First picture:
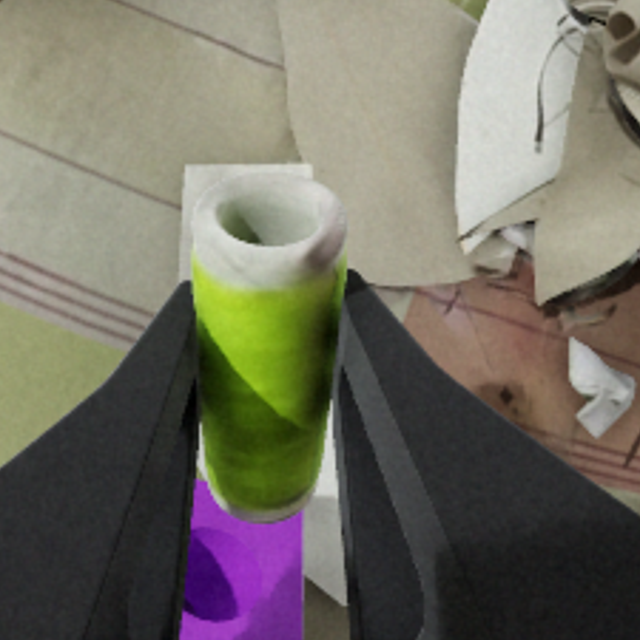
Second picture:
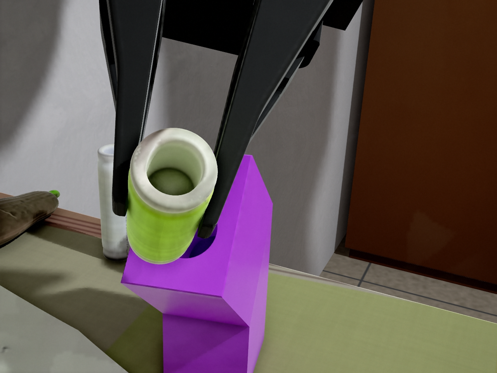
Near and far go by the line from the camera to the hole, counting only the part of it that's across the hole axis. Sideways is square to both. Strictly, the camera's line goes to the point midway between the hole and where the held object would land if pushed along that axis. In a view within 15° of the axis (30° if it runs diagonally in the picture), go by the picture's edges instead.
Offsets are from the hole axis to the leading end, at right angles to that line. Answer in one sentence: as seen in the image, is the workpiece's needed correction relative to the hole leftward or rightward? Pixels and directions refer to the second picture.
Its needed correction is rightward.
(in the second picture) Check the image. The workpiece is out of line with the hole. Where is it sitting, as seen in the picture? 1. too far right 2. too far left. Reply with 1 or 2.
2
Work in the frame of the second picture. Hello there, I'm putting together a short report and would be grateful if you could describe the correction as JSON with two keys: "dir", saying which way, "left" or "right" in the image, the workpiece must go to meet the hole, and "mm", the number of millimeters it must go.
{"dir": "right", "mm": 2}
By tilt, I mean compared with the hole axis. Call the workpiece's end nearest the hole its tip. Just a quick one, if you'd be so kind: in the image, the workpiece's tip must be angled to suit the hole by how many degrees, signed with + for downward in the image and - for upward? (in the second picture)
+5.4°
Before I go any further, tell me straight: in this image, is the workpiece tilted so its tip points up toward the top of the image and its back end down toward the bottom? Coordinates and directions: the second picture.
Yes
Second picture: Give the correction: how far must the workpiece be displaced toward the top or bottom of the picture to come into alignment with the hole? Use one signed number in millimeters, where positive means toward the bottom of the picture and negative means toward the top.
-10 mm
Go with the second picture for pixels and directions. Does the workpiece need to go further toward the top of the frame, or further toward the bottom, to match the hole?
Further toward the top
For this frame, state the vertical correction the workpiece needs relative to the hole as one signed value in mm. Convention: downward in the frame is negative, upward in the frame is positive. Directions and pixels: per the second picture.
+10 mm
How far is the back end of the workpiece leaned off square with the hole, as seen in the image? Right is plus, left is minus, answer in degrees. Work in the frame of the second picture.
21.6°
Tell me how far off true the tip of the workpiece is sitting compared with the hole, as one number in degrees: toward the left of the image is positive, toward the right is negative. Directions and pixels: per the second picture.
21.6°
